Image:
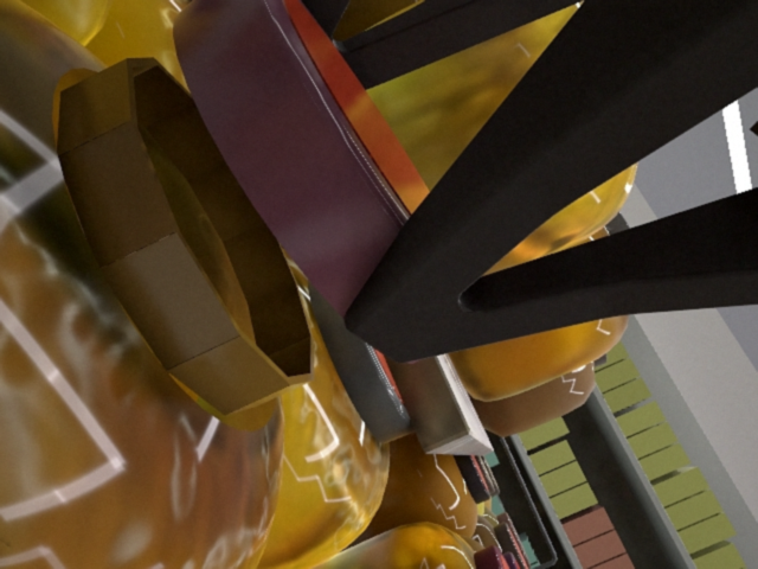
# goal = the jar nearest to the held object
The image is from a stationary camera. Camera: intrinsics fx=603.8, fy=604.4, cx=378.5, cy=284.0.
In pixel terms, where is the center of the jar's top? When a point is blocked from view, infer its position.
(236, 223)
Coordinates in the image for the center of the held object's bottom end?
(317, 189)
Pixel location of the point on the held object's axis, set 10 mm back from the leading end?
(363, 159)
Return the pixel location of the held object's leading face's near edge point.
(264, 222)
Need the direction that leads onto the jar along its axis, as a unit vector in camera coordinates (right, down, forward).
[-0.91, 0.42, 0.06]
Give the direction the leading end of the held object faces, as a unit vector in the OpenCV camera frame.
[-0.83, 0.51, 0.22]
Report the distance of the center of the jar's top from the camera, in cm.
11.0 cm
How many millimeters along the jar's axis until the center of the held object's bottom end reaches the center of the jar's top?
15 mm
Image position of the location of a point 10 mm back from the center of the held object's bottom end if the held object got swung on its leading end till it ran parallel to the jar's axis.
(367, 165)
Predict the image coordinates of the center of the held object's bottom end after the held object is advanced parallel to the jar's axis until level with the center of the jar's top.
(243, 225)
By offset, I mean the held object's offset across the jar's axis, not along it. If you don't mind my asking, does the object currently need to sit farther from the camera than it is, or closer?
closer
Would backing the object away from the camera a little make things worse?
Yes
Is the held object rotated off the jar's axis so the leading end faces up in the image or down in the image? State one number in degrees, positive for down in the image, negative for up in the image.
8
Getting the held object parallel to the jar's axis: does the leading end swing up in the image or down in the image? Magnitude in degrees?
8 deg up
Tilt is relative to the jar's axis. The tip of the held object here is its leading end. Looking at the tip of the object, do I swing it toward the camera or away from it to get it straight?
Toward
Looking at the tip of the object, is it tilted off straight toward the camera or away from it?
Away
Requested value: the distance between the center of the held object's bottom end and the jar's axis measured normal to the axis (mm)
4
